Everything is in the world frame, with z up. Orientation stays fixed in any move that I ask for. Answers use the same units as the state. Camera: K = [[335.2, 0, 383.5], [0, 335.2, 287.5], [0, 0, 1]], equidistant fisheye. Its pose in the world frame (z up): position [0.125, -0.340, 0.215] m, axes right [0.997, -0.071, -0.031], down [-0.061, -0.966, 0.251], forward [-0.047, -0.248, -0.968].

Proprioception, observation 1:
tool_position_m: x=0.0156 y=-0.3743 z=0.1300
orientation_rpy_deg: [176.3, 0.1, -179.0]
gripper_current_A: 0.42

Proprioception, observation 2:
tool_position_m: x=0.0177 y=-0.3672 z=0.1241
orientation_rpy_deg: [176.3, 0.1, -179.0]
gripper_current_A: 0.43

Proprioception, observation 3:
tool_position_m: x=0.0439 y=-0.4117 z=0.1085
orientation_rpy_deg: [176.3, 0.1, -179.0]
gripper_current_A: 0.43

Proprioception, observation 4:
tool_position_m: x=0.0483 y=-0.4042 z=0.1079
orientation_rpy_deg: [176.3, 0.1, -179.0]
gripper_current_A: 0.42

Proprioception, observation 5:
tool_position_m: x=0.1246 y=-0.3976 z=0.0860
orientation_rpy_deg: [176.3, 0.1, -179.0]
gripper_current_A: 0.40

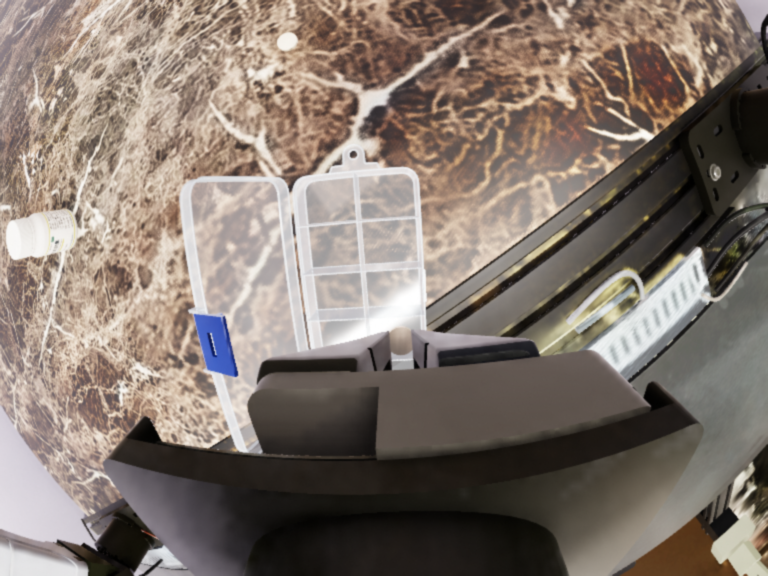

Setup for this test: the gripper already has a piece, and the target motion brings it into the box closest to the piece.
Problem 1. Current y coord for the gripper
-0.3976

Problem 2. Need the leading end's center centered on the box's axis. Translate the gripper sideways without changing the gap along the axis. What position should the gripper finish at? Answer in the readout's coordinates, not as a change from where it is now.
x=0.1221 y=-0.3872 z=0.0860
